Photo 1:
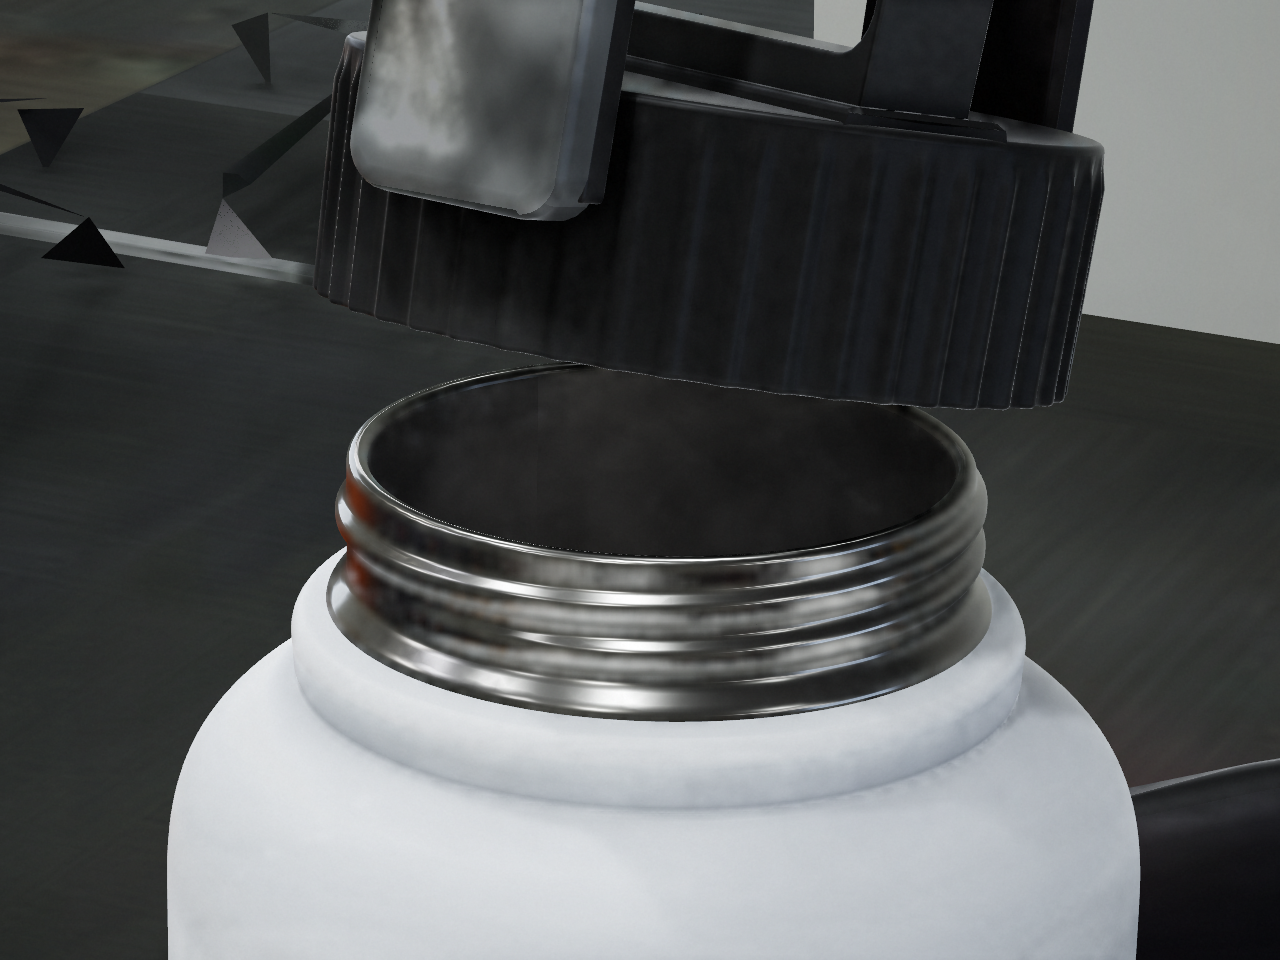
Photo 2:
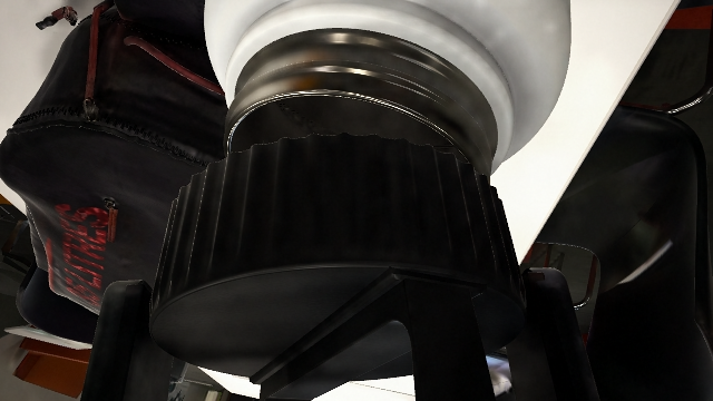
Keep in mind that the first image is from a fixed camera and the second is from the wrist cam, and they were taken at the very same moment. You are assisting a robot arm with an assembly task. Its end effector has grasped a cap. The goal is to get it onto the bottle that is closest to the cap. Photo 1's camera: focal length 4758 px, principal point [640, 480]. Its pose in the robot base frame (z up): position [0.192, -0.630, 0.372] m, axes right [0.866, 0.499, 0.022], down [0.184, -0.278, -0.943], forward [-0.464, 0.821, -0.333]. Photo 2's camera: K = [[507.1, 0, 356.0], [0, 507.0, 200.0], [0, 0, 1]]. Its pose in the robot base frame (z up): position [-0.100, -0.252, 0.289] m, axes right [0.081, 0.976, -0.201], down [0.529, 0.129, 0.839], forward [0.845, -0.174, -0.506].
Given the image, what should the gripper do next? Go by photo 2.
Tilt the cap's back end 14 degrees to the left and 3 degrees away from the viewer, pivoting on its leading end. Shift the cap 2.7 mm toward the viewer. Then guide it straight on.

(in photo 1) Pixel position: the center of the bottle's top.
[661, 451]

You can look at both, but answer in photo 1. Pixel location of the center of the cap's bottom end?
[689, 342]

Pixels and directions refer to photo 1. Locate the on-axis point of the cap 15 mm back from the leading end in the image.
[714, 177]

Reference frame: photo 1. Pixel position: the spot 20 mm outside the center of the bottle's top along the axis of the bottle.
[667, 240]

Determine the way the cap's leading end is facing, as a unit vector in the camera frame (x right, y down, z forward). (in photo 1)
[-0.15, 0.98, 0.13]

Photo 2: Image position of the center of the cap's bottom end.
[339, 233]

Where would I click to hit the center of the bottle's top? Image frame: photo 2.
[350, 184]

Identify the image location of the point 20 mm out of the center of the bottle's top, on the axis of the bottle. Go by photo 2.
[329, 267]

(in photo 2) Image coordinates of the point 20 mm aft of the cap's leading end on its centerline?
[341, 325]

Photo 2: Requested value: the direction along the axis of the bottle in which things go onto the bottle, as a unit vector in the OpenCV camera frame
[0.20, -0.84, 0.51]

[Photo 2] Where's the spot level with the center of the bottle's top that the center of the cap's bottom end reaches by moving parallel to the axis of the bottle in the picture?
[349, 191]

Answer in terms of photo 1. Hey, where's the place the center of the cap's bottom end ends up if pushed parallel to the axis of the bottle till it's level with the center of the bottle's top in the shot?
[686, 457]

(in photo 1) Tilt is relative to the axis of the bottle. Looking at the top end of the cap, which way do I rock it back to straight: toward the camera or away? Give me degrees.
Toward the camera, 12°

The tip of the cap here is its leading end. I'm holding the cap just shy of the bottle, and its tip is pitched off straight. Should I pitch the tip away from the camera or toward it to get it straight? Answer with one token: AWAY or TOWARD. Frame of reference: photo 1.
AWAY
